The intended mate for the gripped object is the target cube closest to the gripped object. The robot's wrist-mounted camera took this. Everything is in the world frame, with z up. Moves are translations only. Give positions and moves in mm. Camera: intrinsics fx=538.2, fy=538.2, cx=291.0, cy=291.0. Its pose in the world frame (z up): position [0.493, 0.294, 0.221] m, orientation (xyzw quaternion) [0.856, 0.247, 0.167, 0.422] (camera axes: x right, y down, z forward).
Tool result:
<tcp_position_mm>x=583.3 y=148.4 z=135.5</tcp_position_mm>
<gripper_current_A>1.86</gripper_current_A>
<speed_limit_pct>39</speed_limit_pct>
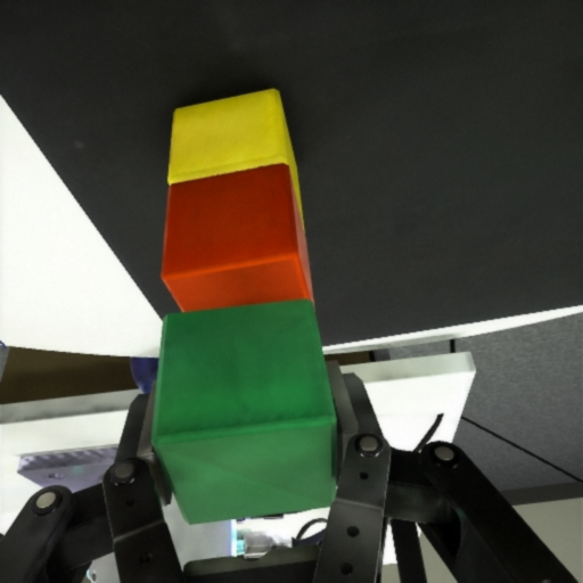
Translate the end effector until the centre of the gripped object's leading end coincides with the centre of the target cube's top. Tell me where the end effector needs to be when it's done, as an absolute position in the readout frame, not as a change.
x=583.1 y=148.8 z=115.3

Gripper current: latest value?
1.86 A

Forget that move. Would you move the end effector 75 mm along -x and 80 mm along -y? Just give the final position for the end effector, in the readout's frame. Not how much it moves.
x=508.3 y=68.4 z=135.5
